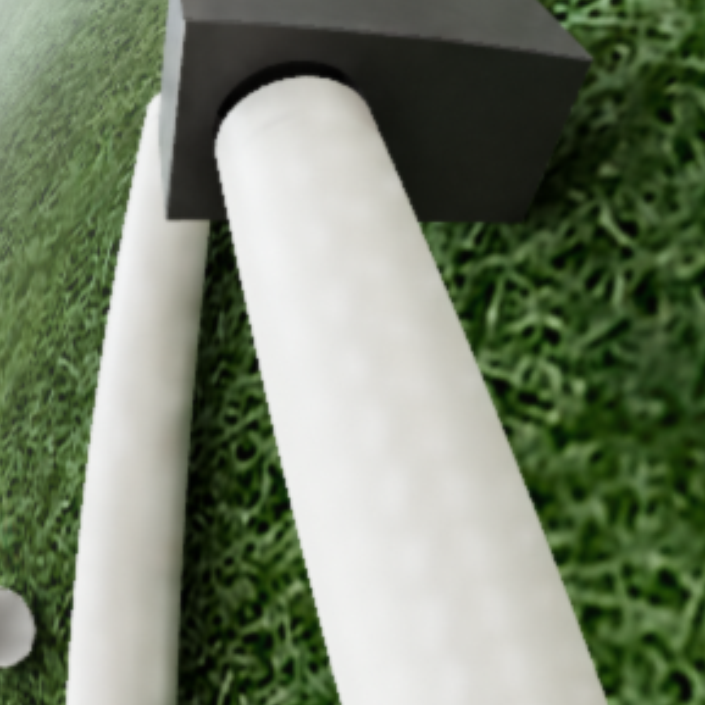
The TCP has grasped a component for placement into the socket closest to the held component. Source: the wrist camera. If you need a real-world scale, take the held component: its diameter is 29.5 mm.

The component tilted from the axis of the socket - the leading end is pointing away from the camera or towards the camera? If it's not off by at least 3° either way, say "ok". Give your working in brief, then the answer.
Leading end at x=295, y=141
50 mm back along its center line: x=365, y=365
If it were straight, that would be at x=361, y=348
The difference has a component of 18.9 px away from the camera
At about 4.24 px/mm, that's 18.9 / 4.24 = 4.5 mm
Its rear end leans asin(4.5 / 50) = 5° that way, so its leading end points towards the camera
So: Towards
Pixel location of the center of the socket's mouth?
x=292, y=130
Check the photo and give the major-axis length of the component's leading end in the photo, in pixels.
160
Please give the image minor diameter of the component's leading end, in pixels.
119
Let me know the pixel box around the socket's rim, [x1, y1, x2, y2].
[212, 60, 369, 193]
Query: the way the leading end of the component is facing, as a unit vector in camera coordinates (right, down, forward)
[-0.25, -0.77, 0.59]
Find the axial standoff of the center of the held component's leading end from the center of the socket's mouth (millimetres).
4.1
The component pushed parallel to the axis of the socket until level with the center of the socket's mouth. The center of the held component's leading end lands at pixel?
x=291, y=128
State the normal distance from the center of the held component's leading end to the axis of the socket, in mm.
0.5
